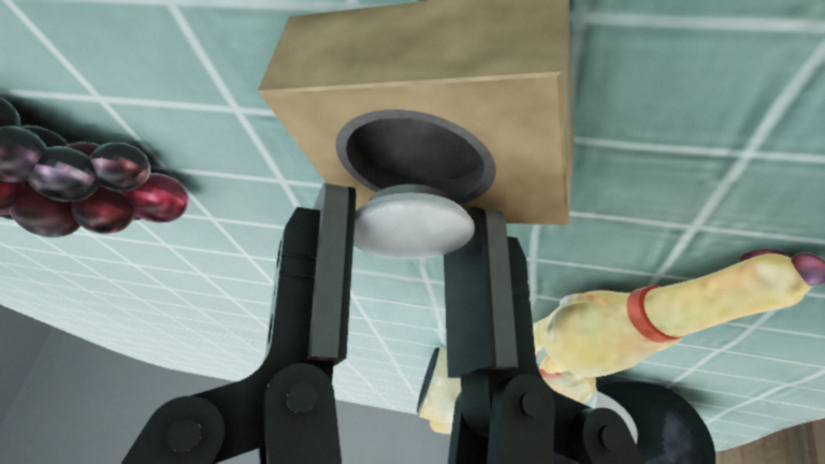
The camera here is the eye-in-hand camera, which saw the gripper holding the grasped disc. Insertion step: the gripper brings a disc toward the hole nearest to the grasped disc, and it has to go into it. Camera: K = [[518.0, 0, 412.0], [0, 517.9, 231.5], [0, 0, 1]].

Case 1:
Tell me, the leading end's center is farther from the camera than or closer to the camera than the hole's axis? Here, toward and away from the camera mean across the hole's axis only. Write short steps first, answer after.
Leading end at (409, 204), hole at (414, 164)
Gap along the axis ≈ 7.5 mm
Pushed straight in, it lands at (415, 178)
Its miss has a component of 13.4 px farther from the camera
Scale that way ≈ 2.31 px/mm
Offset = 13.4 / 2.31 = 5.8 mm
Final answer: farther
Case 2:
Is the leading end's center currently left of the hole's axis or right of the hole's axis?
right
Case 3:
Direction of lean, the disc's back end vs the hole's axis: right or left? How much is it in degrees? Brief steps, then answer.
Leading end at (409, 204)
10 mm back along its center line: (410, 243)
If it were straight, that would be at (400, 242)
The difference has a component of 9.5 px right
At about 4.42 px/mm, that's 9.5 / 4.42 = 2.1 mm
Its back end leans asin(2.1 / 10) = 12° that way, so its leading end points left
Final answer: 12 degrees right
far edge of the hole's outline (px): (407, 198)
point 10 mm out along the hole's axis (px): (406, 201)
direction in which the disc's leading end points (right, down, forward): [-0.02, -0.91, 0.42]
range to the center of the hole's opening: 12.1 cm
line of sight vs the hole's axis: 56 degrees
